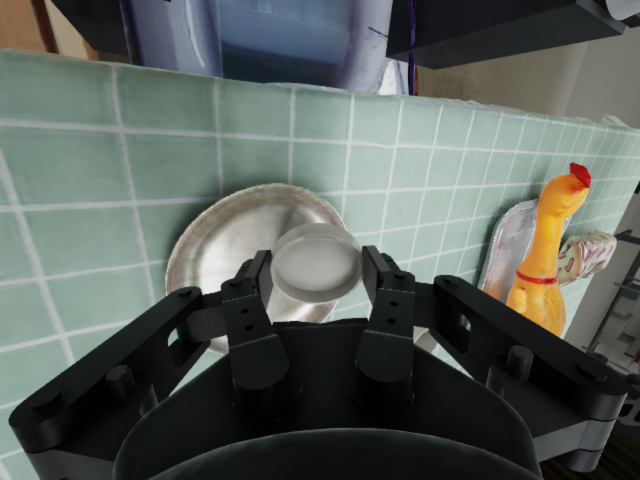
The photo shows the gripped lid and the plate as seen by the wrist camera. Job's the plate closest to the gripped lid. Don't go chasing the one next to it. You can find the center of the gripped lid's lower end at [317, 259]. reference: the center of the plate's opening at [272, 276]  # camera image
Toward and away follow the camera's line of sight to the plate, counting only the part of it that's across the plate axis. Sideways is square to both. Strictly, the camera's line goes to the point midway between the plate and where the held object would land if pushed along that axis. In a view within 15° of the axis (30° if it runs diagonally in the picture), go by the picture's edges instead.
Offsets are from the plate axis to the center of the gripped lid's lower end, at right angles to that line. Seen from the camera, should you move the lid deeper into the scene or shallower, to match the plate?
Deeper

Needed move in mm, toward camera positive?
-16.7 mm

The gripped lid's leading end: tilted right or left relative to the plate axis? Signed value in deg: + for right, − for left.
+29

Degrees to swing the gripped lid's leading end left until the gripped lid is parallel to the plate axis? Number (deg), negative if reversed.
+29

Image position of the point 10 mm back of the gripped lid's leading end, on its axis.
[317, 271]

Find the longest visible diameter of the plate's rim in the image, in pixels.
190

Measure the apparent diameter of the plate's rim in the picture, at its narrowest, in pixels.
152

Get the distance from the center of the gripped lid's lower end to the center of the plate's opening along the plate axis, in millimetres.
43.0

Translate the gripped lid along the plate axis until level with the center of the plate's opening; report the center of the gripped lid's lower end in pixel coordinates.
[288, 235]
